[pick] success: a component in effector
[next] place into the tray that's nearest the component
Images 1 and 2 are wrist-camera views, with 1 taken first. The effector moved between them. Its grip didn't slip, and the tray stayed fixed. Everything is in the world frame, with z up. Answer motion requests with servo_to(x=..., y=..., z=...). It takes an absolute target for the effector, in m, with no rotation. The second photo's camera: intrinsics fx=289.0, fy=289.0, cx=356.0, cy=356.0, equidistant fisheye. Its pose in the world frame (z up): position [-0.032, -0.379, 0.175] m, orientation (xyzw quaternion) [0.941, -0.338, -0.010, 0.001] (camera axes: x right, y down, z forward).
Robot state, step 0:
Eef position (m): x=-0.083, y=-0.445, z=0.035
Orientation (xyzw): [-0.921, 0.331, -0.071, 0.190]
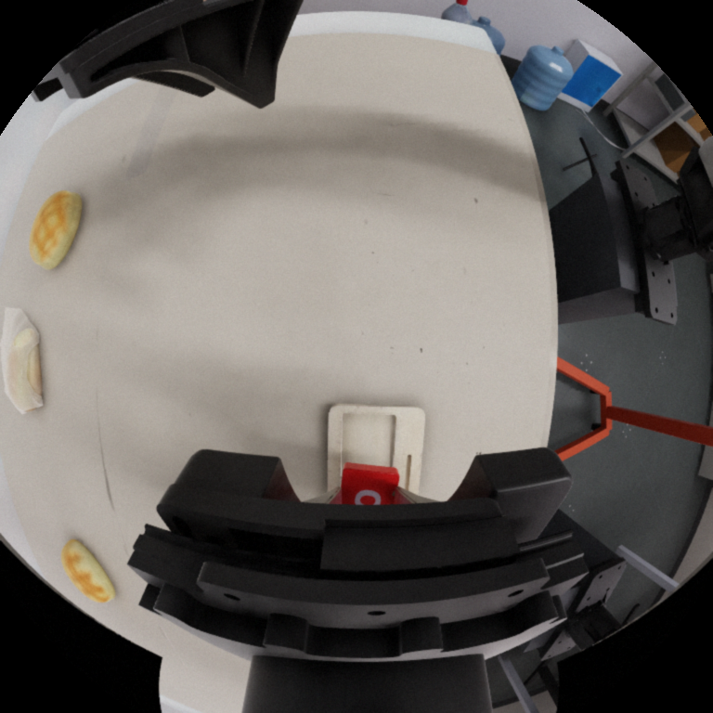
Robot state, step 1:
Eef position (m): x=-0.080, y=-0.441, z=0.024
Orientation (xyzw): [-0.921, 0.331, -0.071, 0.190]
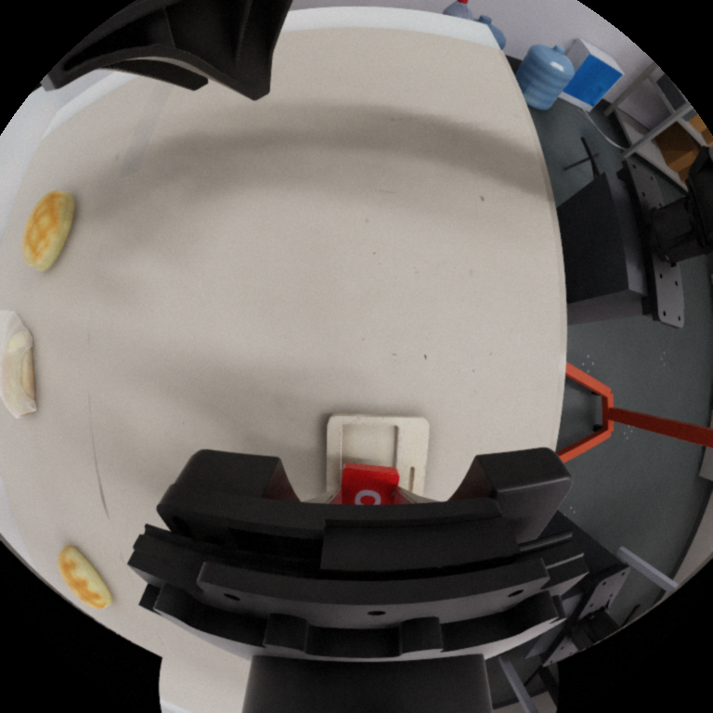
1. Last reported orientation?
[-0.921, 0.331, -0.071, 0.190]
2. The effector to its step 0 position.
servo_to(x=-0.083, y=-0.445, z=0.035)
